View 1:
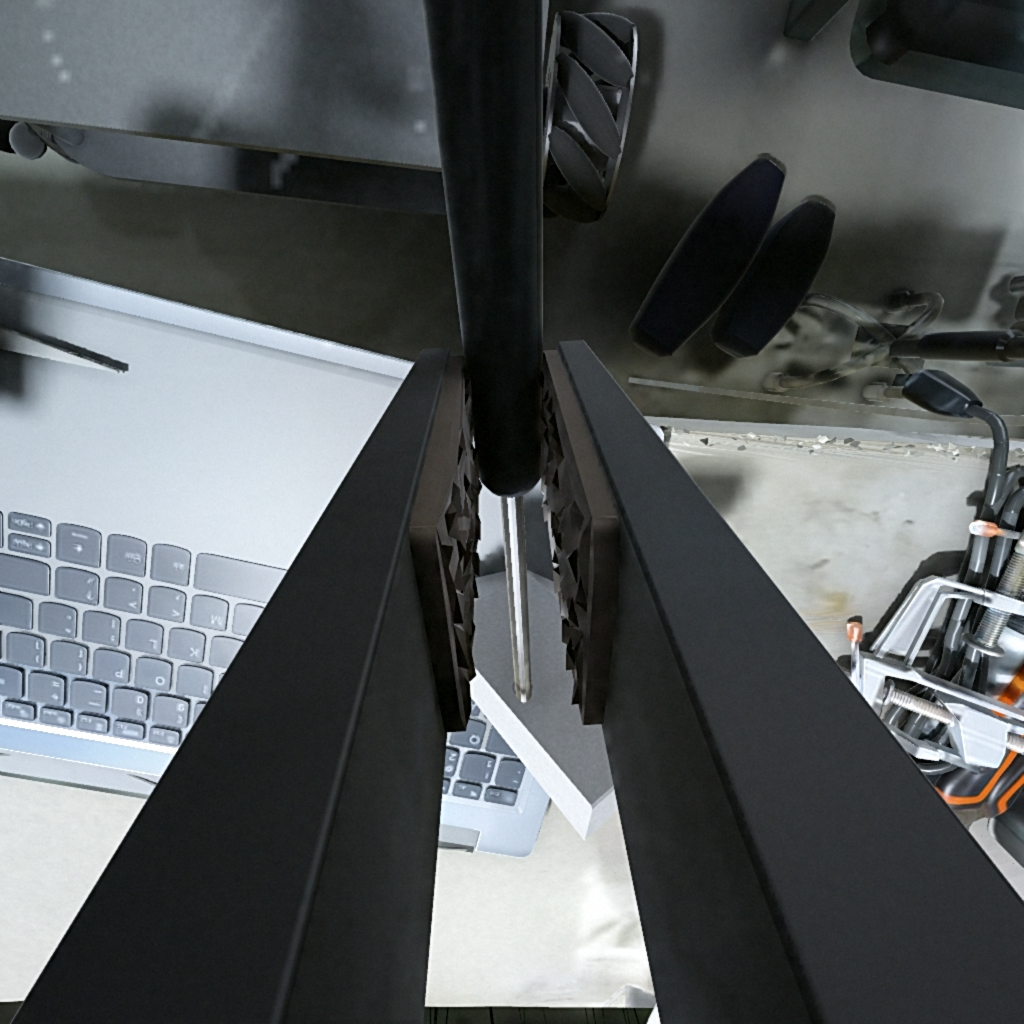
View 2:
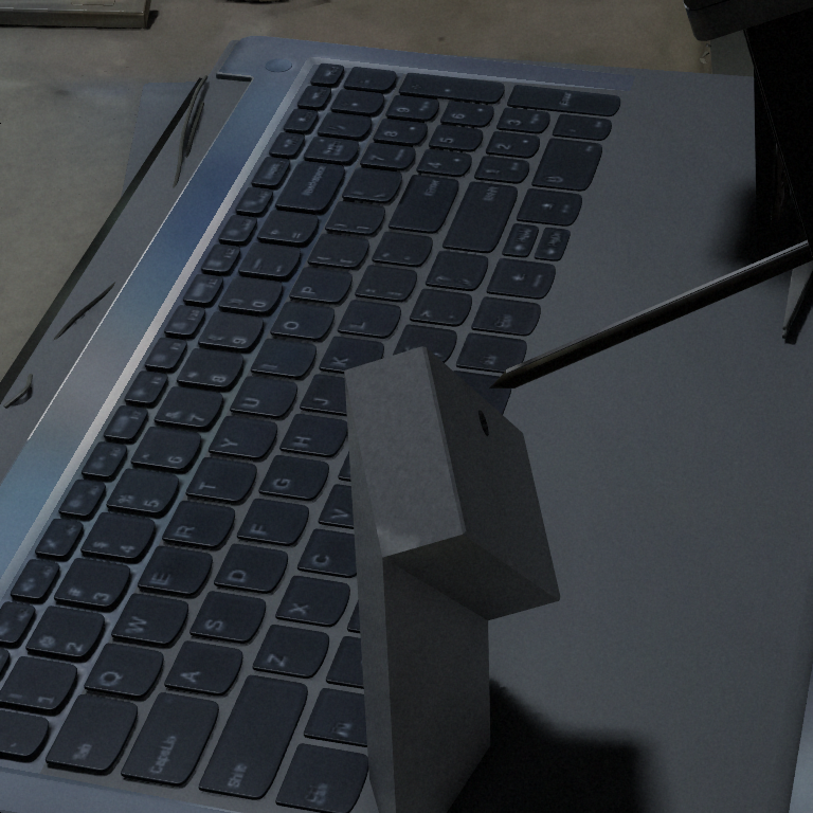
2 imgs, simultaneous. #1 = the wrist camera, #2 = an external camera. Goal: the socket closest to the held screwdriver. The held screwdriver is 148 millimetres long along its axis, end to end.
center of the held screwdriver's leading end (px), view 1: (524, 703)
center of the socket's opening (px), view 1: (522, 688)
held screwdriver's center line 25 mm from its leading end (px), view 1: (521, 647)
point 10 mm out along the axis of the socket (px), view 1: (523, 665)
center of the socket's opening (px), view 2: (483, 422)
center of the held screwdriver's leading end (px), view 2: (488, 388)
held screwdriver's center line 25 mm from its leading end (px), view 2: (599, 341)
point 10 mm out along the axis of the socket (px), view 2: (528, 408)
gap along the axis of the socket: 4 mm
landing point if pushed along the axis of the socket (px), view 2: (470, 394)
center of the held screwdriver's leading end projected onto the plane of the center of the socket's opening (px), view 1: (523, 713)
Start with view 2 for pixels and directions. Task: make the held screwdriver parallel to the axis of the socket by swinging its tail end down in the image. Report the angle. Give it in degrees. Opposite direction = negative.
6
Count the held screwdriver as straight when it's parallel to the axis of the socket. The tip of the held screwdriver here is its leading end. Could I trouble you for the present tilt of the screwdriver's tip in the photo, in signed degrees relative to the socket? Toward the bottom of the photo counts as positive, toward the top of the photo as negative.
+6°
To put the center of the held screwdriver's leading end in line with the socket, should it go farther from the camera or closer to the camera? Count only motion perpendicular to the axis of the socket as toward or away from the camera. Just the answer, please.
farther
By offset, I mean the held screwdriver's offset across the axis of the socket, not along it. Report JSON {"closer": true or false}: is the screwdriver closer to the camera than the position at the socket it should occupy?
{"closer": true}
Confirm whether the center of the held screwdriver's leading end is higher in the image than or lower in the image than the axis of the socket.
higher
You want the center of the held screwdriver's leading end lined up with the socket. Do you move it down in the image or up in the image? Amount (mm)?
6 mm down
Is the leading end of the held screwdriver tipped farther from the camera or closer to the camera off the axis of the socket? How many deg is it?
1° closer
